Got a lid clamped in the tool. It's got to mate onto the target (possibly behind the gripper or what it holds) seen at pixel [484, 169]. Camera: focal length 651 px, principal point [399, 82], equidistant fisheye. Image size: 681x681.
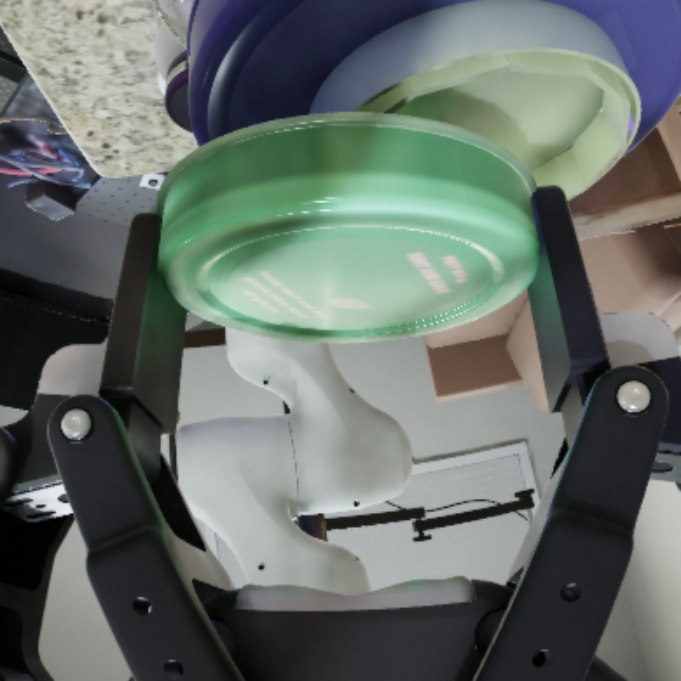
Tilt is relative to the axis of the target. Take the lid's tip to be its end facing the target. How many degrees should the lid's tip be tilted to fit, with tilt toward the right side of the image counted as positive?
-5.7°

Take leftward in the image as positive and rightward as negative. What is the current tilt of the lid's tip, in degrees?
-5.7°

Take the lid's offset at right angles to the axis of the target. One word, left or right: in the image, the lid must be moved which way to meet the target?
right
